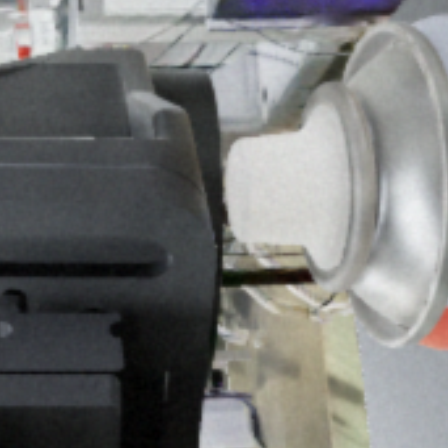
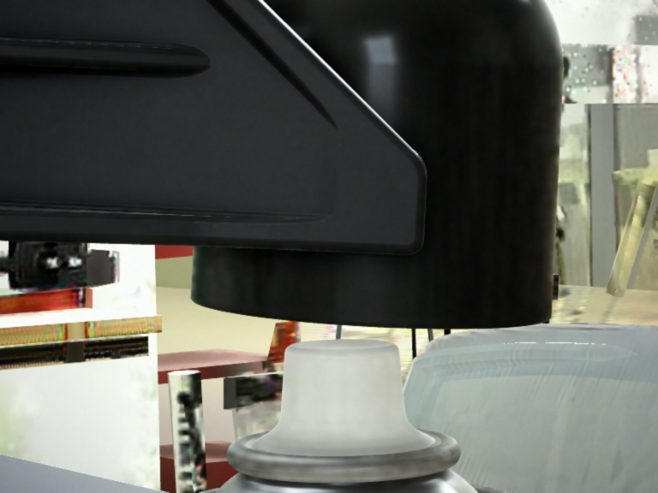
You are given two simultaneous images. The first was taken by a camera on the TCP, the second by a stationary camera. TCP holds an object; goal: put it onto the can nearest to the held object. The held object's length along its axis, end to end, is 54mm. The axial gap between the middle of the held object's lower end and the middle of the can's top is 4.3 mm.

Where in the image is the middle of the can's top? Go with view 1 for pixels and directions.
[235, 191]
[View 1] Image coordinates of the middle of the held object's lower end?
[200, 232]
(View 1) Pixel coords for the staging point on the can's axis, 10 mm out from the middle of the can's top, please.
[171, 193]
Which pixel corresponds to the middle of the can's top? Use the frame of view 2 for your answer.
[340, 343]
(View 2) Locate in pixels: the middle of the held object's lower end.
[370, 307]
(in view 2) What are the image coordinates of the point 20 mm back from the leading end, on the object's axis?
[377, 169]
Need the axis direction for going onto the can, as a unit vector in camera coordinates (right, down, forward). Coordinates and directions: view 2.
[0.02, 1.00, 0.05]
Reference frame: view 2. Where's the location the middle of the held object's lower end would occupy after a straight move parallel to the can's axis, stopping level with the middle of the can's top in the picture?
[371, 337]
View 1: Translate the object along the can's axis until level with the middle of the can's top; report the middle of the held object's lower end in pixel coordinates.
[226, 231]
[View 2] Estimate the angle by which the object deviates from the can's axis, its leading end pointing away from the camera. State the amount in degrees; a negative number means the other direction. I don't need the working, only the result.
+1
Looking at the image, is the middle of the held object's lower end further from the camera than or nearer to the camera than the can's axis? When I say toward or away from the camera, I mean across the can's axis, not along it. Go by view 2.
Further
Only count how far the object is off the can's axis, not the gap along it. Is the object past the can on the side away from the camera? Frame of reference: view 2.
Yes
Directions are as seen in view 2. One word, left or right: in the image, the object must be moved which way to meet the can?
left
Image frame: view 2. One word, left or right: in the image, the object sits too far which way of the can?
right
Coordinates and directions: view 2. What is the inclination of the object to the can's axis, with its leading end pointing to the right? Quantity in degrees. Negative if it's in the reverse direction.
-4
